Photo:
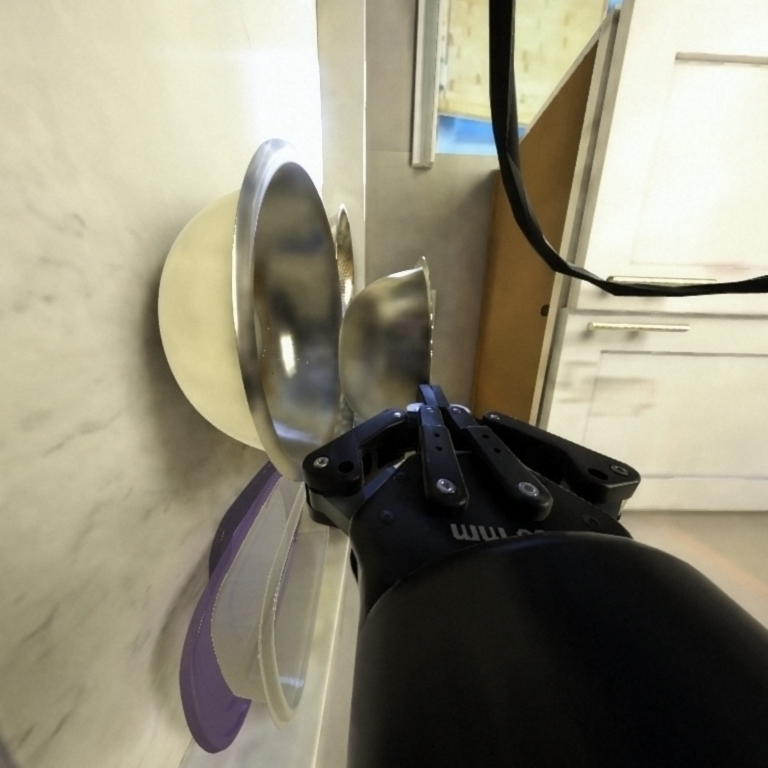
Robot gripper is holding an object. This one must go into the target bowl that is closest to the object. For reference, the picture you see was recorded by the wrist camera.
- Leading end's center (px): (345, 356)
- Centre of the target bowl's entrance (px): (313, 335)
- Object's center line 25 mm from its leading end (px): (367, 357)
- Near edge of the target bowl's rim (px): (242, 322)
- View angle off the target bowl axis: 74°
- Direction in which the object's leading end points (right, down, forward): [-1.00, -0.02, -0.01]
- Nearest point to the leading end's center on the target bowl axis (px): (343, 336)
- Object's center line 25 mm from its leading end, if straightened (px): (367, 357)
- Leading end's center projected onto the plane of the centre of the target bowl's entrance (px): (316, 356)
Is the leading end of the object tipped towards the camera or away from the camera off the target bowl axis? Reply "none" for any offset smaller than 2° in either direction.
none
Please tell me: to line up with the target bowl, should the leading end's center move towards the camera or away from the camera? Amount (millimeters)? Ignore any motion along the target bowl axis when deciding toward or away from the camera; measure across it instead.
Unclear from this view: probably between 17 mm towards and 1 mm towards. I'd look again from closer, or from another side.
